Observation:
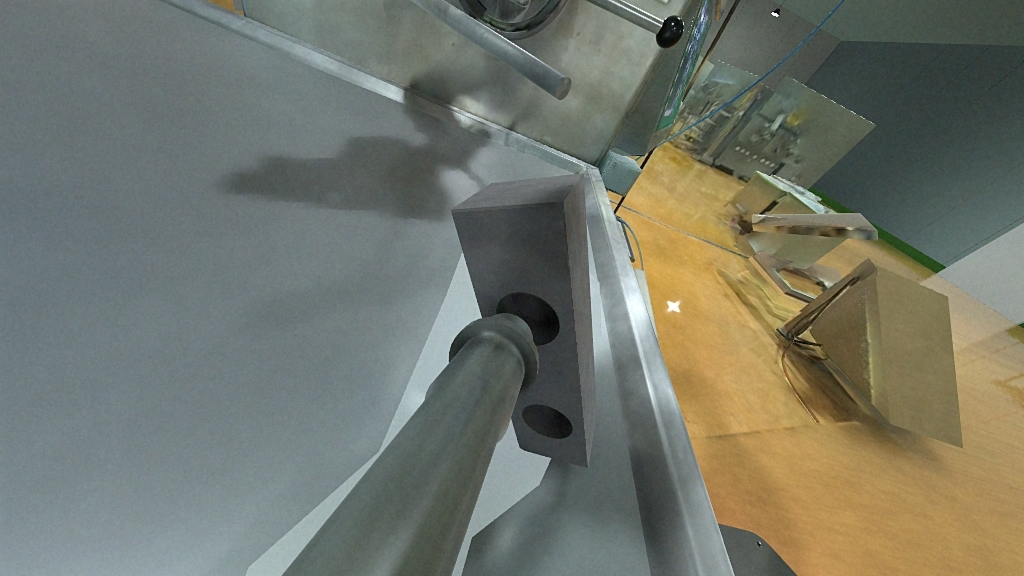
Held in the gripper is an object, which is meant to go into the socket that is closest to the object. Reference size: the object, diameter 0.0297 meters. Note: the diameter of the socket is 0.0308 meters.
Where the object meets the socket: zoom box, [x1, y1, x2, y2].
[250, 160, 660, 570]
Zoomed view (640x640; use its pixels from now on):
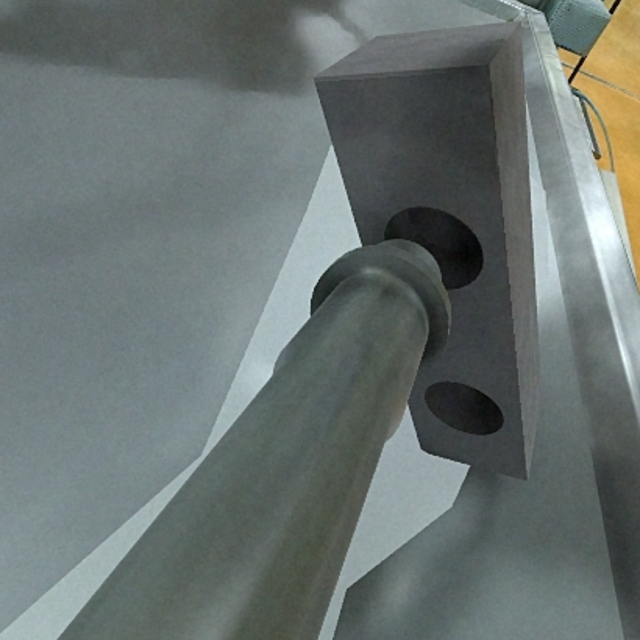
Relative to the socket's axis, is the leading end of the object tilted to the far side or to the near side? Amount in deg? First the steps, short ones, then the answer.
If it were straight, the object would be seen about 49° from end-on
It's seen about 26° from end-on
Its rear end leans 49 - 26 = 23° to the near side, so its leading end points to the far side
Answer: 23° to the far side
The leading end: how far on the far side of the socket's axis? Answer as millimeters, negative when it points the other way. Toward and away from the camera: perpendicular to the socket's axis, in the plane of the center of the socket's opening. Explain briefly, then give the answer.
Leading end at [401, 277], socket at [432, 250]
Gap along the axis ≈ 20.3 mm
Pushed straight in, it lands at [427, 230]
Its miss has a component of 14.8 px to the near side
Scale that way ≈ 2.51 px/mm
Offset = 14.8 / 2.51 = 5.9 mm
Answer: -5.9
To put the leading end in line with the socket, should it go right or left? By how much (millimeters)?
4.0 mm right
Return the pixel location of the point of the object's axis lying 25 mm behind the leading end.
[374, 324]
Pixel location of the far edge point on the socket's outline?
[415, 281]
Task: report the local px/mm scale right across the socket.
3.4
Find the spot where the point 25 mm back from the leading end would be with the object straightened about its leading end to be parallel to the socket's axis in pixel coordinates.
[357, 355]
